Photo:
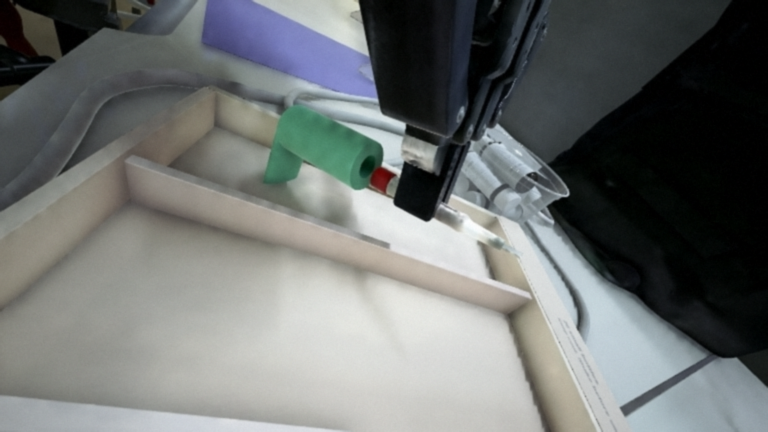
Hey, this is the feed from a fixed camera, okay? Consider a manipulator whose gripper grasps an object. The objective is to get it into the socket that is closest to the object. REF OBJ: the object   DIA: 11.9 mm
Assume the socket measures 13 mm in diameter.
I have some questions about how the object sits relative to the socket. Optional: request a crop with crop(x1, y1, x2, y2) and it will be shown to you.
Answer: crop(340, 130, 440, 230)
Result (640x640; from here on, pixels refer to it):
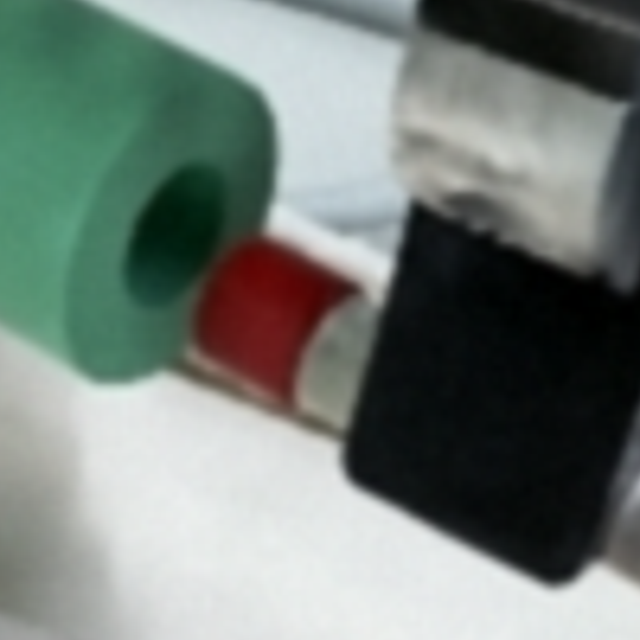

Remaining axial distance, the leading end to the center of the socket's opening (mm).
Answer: 2.4 mm

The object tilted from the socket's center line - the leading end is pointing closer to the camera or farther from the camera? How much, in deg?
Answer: 0.7° closer

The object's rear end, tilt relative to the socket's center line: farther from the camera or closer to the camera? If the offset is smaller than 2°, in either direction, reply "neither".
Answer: neither

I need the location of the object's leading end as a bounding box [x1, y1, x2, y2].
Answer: [178, 228, 264, 354]

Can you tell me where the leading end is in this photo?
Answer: (222, 292)

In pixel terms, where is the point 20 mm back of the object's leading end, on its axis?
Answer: (415, 398)

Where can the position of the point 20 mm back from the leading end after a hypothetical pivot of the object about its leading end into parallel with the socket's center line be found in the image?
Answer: (414, 398)

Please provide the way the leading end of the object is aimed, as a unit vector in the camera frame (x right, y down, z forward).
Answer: [-0.79, -0.48, 0.37]

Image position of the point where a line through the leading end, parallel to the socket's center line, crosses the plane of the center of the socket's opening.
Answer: (200, 280)

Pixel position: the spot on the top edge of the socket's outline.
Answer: (214, 164)

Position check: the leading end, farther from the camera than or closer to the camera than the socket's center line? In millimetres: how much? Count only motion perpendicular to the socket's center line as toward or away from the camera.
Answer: 6.9 mm farther

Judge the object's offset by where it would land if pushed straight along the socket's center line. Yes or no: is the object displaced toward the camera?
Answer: No

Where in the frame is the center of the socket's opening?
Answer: (176, 236)

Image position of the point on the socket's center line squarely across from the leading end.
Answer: (199, 248)

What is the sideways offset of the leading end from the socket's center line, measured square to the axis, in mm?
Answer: 7.2
